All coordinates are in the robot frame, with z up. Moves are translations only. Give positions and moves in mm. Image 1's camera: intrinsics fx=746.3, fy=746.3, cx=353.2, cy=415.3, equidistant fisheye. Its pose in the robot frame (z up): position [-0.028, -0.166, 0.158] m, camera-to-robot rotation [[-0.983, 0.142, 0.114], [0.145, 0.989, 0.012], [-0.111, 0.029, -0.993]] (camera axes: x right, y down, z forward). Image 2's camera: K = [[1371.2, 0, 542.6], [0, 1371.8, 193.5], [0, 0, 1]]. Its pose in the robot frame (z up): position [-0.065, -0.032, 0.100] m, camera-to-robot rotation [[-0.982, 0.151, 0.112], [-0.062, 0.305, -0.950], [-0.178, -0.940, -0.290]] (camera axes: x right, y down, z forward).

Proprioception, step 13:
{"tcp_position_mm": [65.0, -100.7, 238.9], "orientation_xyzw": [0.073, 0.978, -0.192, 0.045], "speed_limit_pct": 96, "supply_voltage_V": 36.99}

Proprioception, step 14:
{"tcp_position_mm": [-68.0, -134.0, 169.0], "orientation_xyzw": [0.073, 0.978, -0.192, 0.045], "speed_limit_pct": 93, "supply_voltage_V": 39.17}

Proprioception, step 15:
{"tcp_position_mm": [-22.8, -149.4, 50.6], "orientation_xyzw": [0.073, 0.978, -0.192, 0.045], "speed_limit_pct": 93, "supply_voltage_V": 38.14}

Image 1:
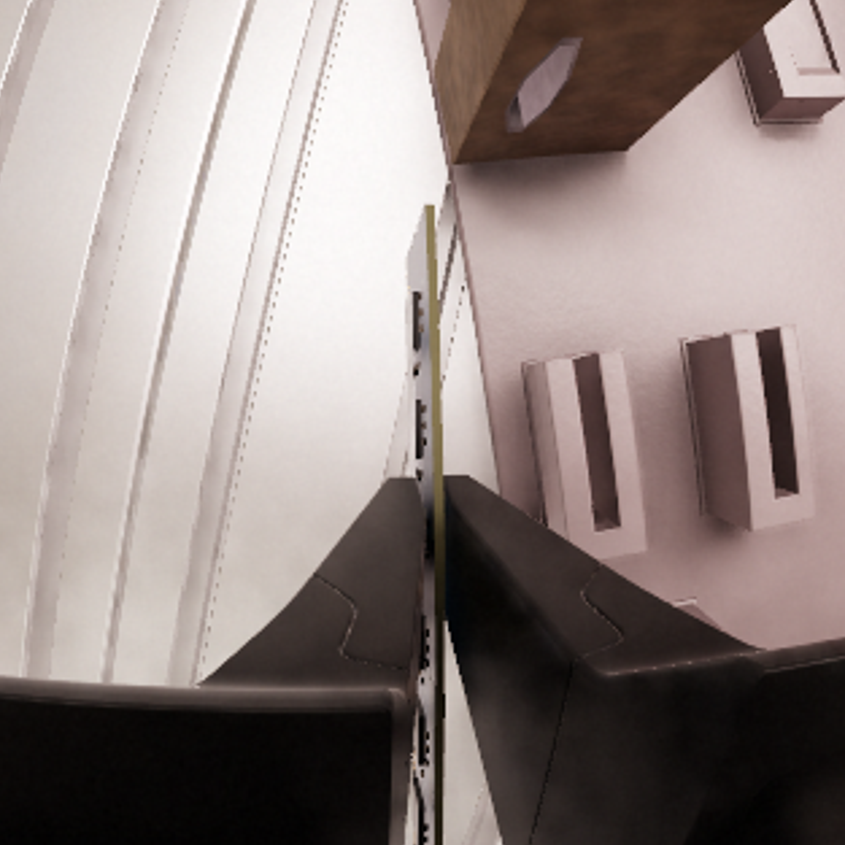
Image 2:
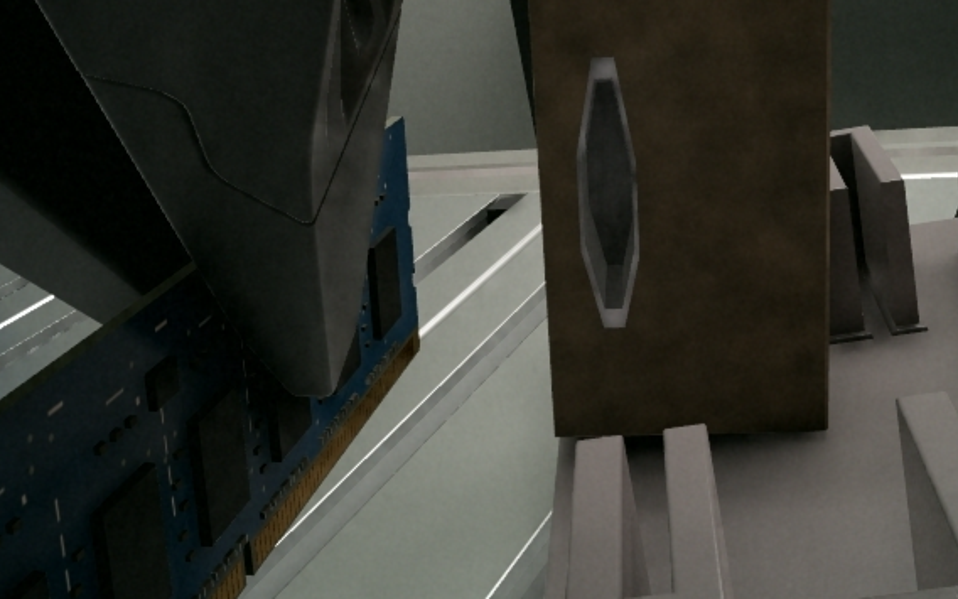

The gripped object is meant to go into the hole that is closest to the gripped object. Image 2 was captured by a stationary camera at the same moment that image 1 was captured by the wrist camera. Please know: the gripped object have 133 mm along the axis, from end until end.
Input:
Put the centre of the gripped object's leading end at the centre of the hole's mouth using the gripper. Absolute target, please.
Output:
[-46.4, -172.0, 44.4]

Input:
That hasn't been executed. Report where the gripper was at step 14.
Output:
[-68.0, -134.0, 169.0]
